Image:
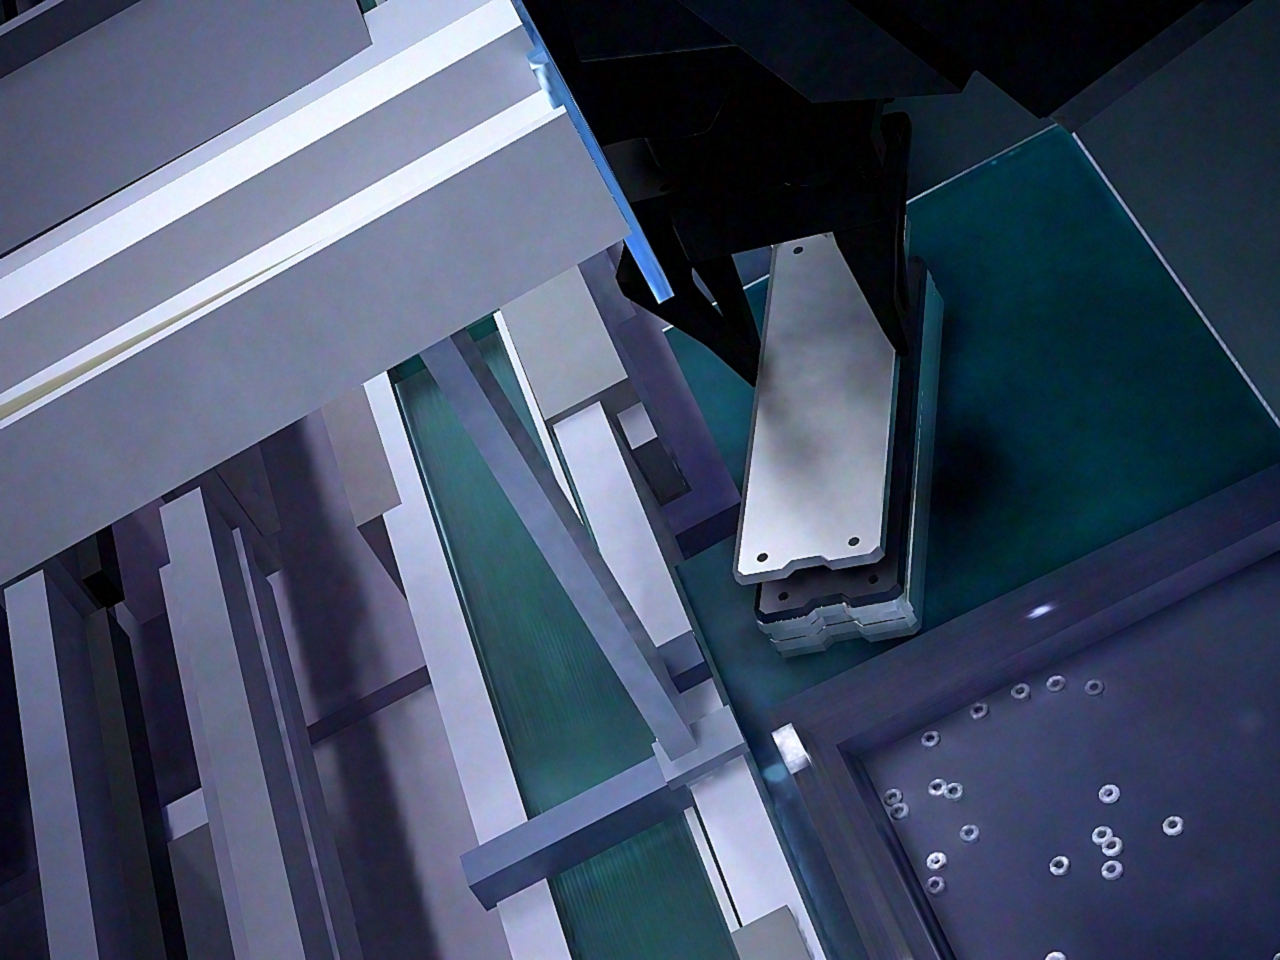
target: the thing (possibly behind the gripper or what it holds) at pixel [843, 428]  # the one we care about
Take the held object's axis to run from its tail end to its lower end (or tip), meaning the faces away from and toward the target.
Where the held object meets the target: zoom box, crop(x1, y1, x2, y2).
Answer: crop(630, 70, 1280, 720)
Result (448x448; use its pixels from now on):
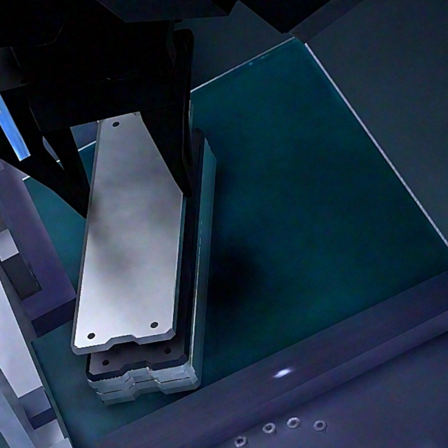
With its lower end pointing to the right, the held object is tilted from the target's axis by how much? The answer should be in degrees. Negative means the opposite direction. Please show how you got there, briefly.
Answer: Lower end at (136, 223)
10 mm back along its center line: (129, 209)
If it were straight, that would be at (129, 209)
The difference has a component of 0.3 px to the right
At about 2.0 px/mm, that's 0.3 / 2.0 = 0.2 mm
Its tail end leans asin(0.2 / 10) = 1° that way, so its lower end points to the left
Answer: -1
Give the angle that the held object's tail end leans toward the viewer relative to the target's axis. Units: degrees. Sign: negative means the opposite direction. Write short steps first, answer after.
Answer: If it were straight, the held object would be seen about 50° from end-on
It's seen about 49° from end-on
Its tail end leans 50 - 49 = 1° toward the viewer, so its lower end points away from the viewer
Answer: 1
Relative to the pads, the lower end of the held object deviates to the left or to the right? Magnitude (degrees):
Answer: Unclear from this view: somewhere between 5° left and 23° right. A closer look or another angle would help.
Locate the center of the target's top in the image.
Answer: (146, 247)
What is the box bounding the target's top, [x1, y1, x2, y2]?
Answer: [84, 127, 203, 378]
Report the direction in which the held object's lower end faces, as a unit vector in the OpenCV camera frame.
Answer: [0.37, 0.66, 0.66]
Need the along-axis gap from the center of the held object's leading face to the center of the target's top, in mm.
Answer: 17.9 mm
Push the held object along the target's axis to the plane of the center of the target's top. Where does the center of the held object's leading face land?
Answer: (148, 247)
